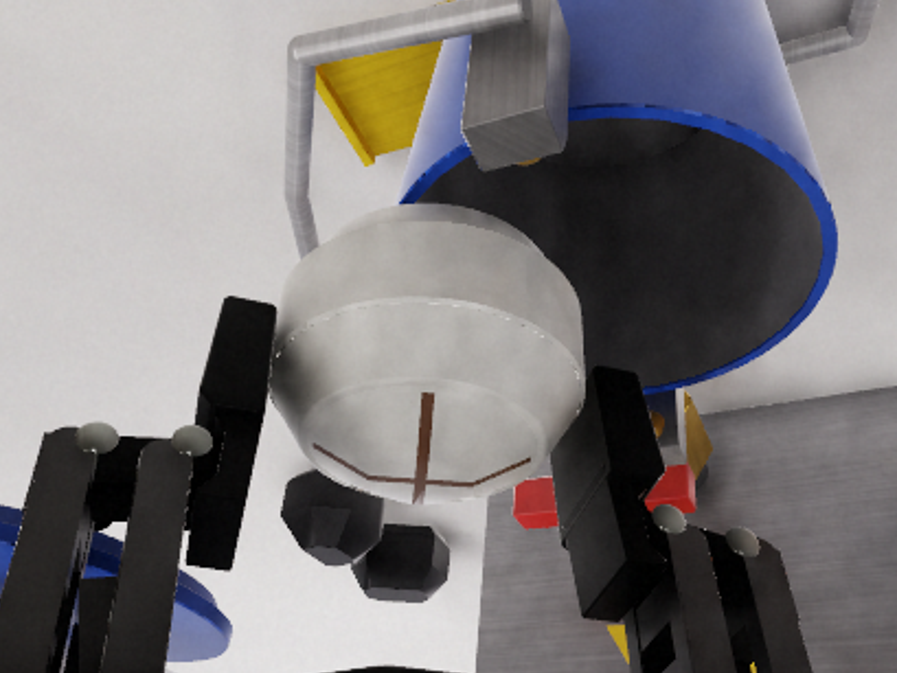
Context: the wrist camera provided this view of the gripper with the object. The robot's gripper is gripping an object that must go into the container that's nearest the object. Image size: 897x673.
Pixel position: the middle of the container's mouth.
[599, 281]
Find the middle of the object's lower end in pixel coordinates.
[431, 285]
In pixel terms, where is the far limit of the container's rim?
[578, 392]
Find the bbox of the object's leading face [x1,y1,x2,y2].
[309, 197, 553, 355]
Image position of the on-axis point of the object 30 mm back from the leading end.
[421, 455]
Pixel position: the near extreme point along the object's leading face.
[426, 196]
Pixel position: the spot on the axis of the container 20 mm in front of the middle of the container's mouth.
[599, 393]
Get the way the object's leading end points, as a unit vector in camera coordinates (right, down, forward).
[0.05, -0.85, 0.52]
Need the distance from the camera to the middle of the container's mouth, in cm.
14.1 cm
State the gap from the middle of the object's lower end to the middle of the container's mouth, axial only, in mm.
1 mm
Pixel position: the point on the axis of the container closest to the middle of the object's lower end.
[599, 288]
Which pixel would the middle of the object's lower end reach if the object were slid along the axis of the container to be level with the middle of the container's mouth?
[431, 278]
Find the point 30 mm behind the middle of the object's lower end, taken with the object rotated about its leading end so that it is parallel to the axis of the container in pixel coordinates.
[409, 456]
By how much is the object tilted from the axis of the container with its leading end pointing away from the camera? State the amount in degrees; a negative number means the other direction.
+1
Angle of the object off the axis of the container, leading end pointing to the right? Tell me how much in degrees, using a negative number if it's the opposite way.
-3
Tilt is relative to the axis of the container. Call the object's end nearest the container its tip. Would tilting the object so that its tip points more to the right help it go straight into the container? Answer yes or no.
yes
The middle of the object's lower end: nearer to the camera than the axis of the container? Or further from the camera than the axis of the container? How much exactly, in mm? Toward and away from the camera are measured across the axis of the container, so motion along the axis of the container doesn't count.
further, 1 mm
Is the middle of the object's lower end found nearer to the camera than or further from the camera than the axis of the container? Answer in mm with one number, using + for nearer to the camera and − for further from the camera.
-1
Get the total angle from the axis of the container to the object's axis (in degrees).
3°
